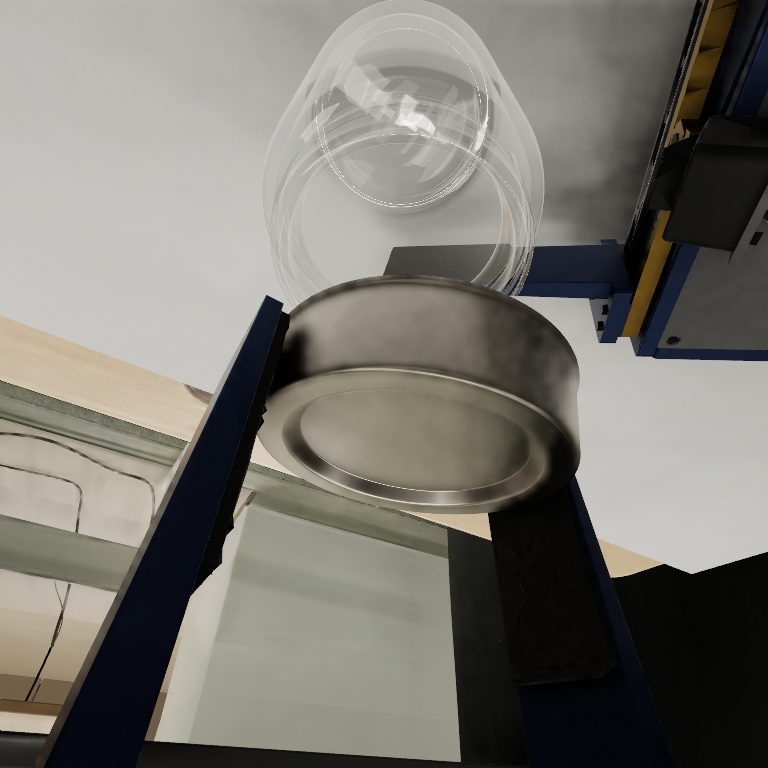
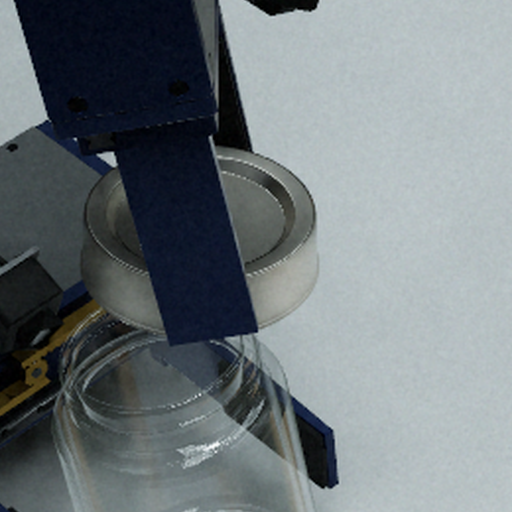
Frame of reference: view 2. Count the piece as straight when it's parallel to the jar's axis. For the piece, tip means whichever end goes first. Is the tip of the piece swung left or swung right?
It's swung left.

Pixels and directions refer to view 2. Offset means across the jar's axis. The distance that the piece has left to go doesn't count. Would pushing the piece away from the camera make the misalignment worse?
Yes

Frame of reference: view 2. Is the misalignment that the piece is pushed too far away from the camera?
Yes

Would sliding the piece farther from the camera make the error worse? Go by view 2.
Yes

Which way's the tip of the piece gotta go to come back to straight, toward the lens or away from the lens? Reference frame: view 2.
Toward

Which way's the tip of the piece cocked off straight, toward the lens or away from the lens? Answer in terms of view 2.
Away

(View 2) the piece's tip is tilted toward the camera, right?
no

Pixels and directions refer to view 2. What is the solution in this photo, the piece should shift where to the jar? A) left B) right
A
